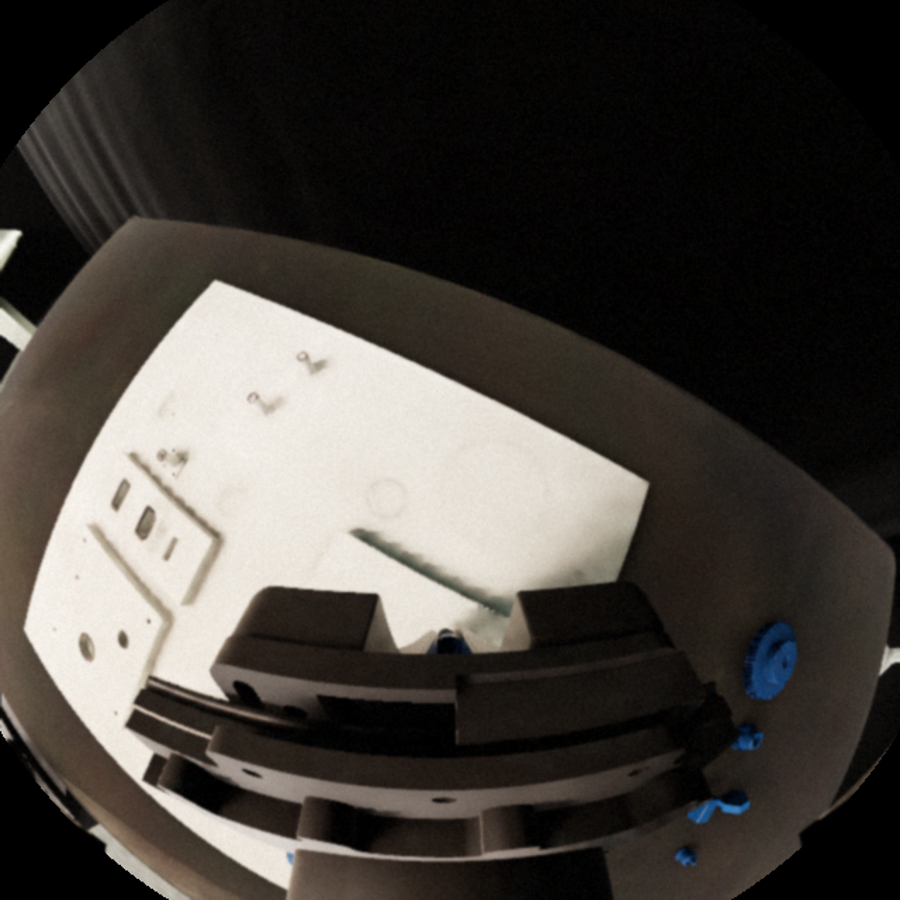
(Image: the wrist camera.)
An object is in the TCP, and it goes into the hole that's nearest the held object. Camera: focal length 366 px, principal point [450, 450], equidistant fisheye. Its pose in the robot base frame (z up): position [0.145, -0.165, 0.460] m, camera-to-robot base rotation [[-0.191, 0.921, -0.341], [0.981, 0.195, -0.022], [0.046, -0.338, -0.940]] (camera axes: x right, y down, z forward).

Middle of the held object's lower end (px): [447, 639]
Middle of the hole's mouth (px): [446, 636]
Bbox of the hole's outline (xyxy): [437, 628, 455, 645]
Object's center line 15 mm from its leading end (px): [448, 644]
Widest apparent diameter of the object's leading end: 16 px
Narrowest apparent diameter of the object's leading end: 15 px
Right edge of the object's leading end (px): [455, 639]
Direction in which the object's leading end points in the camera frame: [-0.04, 0.35, 0.94]
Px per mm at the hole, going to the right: 2.0

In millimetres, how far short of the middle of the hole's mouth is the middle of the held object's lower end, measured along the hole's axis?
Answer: Unclear when looking along the axis: about 0 to 14 mm. A side view would settle it.
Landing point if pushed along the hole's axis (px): [447, 639]

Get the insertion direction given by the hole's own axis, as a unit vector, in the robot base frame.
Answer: [0.00, 0.00, -1.00]

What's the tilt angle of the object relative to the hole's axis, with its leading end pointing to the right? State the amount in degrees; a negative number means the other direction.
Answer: +0.3

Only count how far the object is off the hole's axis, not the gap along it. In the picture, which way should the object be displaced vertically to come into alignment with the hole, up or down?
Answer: Up

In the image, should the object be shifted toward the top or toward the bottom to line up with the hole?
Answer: Toward the top

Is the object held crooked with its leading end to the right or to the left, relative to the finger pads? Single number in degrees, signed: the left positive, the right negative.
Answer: +2.1

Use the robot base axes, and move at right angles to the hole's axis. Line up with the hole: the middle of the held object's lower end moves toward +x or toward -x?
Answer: -x

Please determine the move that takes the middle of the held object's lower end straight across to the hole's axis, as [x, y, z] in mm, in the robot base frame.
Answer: [-1.3, -0.8, 0.0]
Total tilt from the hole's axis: 0.8 degrees
